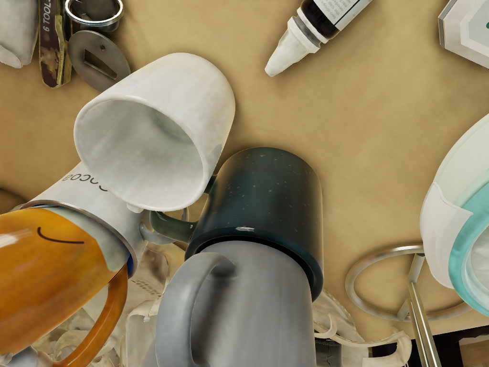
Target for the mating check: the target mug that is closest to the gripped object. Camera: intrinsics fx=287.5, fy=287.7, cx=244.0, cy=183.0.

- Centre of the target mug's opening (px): (250, 279)
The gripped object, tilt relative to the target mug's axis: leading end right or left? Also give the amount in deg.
0.0°
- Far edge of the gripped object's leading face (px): (244, 306)
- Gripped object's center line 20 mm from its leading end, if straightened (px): (243, 306)
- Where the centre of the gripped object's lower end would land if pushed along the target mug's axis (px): (250, 274)
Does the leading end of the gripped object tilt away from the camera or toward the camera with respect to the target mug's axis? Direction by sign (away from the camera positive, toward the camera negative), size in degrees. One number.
0.2
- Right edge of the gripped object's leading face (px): (306, 290)
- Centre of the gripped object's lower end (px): (249, 277)
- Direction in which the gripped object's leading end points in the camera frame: [0.19, -0.62, 0.76]
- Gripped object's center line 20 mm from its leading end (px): (243, 306)
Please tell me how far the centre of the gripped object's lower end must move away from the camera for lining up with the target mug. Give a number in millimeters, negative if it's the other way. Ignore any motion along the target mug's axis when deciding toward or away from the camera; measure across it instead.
5.5
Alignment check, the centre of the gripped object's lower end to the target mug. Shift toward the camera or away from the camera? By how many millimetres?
5.5 mm away
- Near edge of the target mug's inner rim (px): (258, 238)
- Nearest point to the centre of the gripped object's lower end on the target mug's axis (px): (249, 282)
